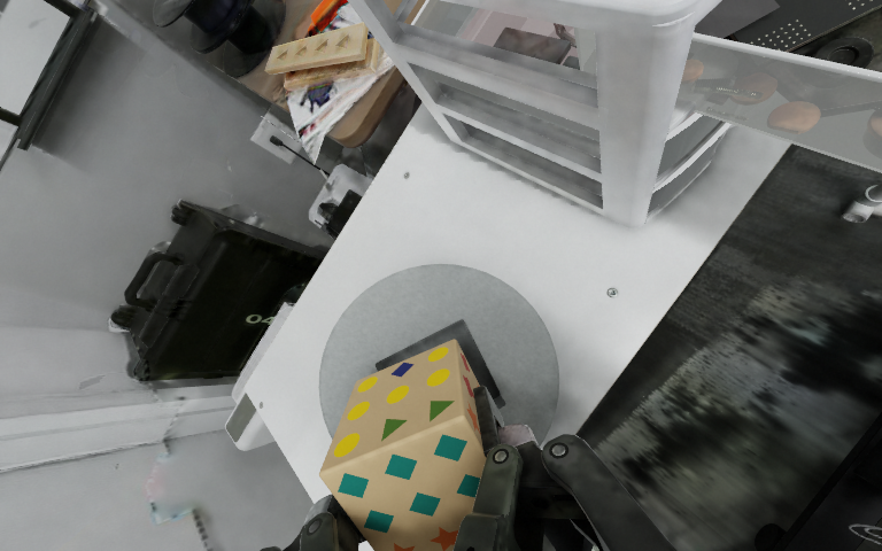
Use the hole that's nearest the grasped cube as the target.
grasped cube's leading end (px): (429, 402)
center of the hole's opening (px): (441, 384)
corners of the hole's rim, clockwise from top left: (374, 364), (462, 318), (506, 404), (419, 450)
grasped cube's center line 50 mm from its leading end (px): (425, 485)
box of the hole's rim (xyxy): [374, 318, 506, 450]
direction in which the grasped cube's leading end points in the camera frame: [-0.01, -0.28, 0.96]
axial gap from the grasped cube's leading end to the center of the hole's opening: 25.8 mm
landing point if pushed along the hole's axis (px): (428, 384)

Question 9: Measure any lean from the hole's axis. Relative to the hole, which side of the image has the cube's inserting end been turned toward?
Right

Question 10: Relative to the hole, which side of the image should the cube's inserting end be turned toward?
Left

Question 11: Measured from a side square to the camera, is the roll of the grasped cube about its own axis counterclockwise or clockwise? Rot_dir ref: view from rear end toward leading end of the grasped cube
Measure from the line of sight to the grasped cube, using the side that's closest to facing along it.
counterclockwise

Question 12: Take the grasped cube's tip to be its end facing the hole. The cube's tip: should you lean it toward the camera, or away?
away

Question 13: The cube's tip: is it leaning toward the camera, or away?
toward

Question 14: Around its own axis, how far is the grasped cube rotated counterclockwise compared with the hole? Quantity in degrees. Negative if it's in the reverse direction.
-1
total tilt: 15°
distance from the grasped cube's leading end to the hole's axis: 7.7 mm
